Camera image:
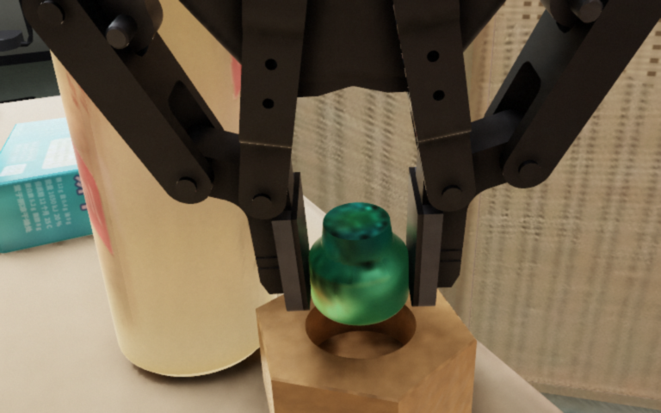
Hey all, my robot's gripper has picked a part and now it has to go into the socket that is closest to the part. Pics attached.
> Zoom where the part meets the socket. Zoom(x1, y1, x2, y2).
zoom(220, 173, 460, 413)
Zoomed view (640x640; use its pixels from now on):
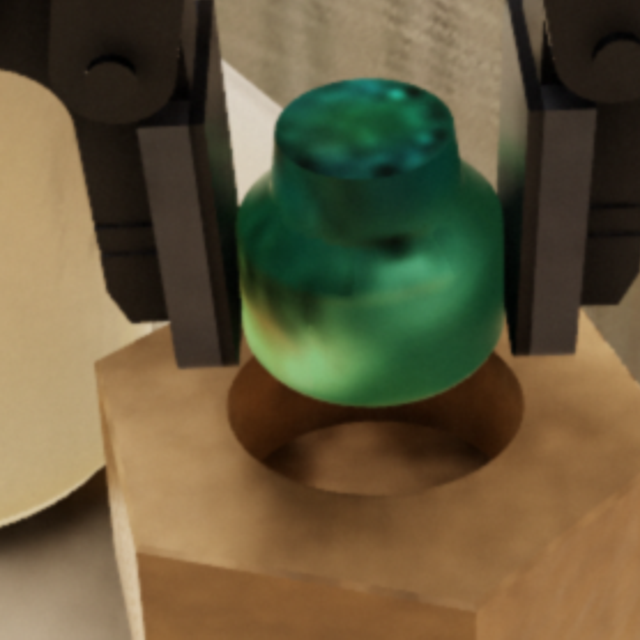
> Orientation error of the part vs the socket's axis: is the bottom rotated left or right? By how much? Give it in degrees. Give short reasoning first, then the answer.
Bottom at [373, 318]
20 mm back along its center line: [366, 185]
If it were straight, that would be at [370, 172]
The difference has a component of 4.7 px left
At about 8.72 px/mm, that's 4.7 / 8.72 = 0.5 mm
Its back end leans asin(0.5 / 20) = 1° that way, so its bottom points right
Answer: 1° right
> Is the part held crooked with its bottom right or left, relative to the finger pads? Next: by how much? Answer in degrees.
1° right
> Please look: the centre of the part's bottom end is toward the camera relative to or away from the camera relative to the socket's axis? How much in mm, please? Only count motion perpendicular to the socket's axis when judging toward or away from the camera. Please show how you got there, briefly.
Bottom at [373, 318], socket at [374, 398]
Gap along the axis ≈ 10.4 mm
Pushed straight in, it lands at [375, 389]
Its miss has a component of 9.0 px away from the camera
Scale that way ≈ 4.81 px/mm
Offset = 9.0 / 4.81 = 1.9 mm
Answer: 1.9 mm away
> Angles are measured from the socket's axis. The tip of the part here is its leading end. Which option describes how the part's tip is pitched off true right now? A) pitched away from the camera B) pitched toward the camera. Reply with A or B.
A
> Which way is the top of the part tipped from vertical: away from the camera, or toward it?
toward
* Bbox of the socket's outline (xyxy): [226, 317, 523, 494]
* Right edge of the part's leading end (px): [505, 313]
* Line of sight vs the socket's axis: 54°
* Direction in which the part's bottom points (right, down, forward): [0.07, 0.84, 0.54]
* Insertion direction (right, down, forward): [0.04, 0.91, 0.42]
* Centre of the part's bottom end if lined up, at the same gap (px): [373, 326]
